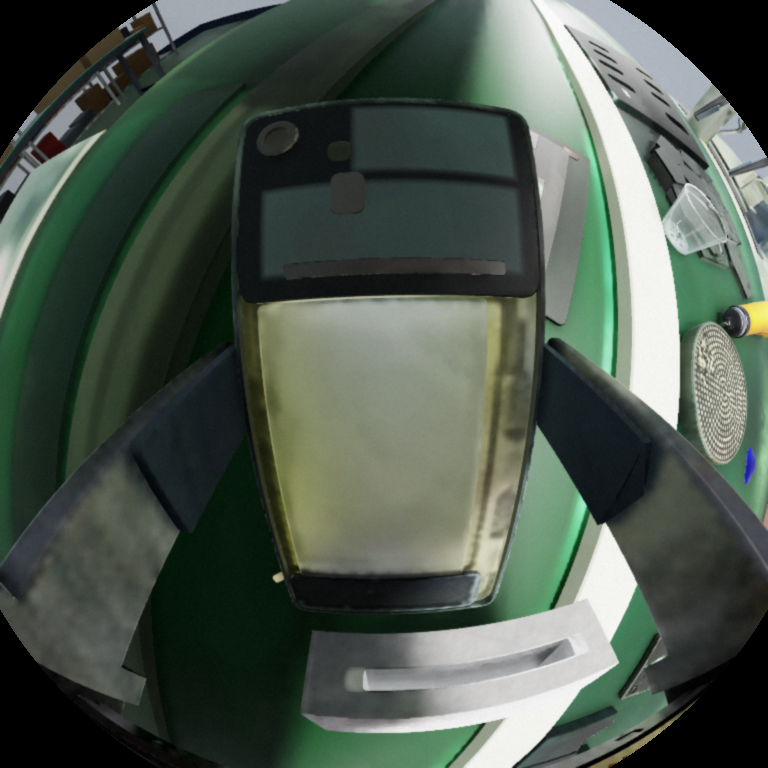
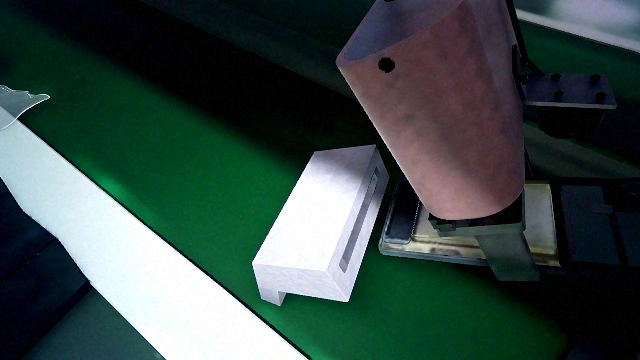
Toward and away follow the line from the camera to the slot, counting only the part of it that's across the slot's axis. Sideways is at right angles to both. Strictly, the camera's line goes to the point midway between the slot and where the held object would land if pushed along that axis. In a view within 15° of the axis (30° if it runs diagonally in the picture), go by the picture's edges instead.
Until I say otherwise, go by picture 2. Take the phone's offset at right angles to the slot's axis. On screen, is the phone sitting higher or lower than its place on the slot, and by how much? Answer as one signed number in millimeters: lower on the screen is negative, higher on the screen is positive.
+1 mm
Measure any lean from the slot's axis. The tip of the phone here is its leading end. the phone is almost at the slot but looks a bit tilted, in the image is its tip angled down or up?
its tip is angled up.
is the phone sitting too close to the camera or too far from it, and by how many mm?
too far from the camera, 41 mm
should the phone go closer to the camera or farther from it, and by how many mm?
closer to the camera, 41 mm
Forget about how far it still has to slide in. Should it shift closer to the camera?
Yes
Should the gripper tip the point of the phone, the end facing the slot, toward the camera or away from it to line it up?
Away from it
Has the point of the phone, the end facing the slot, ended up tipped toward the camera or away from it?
Toward the camera
